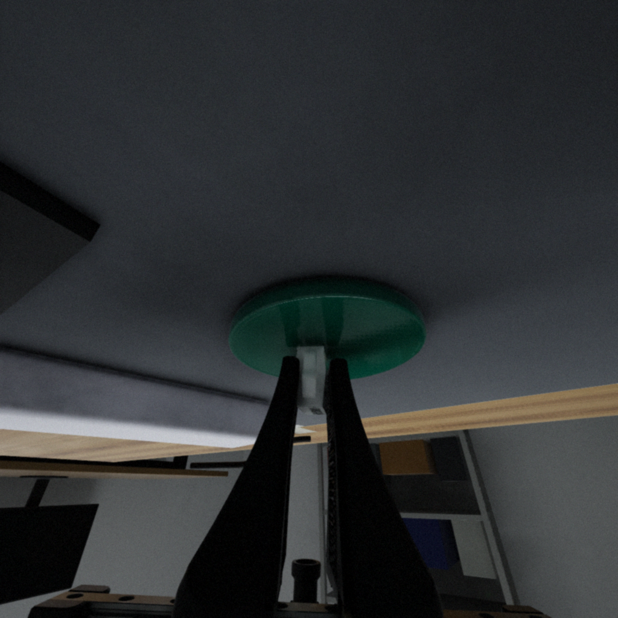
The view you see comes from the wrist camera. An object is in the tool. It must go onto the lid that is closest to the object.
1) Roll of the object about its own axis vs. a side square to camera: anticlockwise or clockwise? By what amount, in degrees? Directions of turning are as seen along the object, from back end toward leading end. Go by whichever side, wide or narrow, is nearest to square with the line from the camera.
anticlockwise, 6°
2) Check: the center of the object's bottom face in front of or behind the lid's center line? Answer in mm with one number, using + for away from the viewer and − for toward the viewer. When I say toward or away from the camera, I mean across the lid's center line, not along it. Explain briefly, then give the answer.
Leading end at [313, 354], lid at [326, 351]
Gap along the axis ≈ 1.4 mm
Pushed straight on, it lands at [313, 351]
Its miss has a component of 0.5 px away from the viewer
Scale that way ≈ 0.91 px/mm
Offset = 0.5 / 0.91 = 0.5 mm
Answer: 0.5
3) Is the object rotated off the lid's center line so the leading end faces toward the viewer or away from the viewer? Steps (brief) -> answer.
Leading end at [313, 354]
20 mm back along its center line: [314, 400]
If it were straight, that would be at [314, 399]
The difference has a component of 1.0 px away from the viewer
At about 0.65 px/mm, that's 1.0 / 0.65 = 1.5 mm
Its back end leans asin(1.5 / 20) = 4° that way, so its leading end points toward the viewer
Answer: toward
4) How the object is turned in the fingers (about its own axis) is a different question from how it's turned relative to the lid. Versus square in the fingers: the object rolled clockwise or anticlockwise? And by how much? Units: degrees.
anticlockwise, 9°
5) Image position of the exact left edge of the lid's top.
[231, 353]
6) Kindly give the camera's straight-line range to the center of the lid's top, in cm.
12.6 cm
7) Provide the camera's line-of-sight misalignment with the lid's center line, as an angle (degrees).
66°
